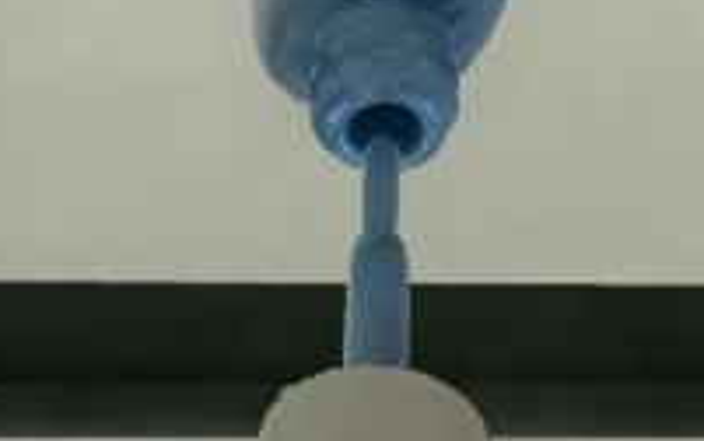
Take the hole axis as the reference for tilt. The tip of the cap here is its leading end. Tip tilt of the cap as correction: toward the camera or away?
As correction, the tip should be tilted 4° toward the camera.
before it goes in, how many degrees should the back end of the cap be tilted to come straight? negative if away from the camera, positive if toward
-4°
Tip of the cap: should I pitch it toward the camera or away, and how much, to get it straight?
Toward, 4°
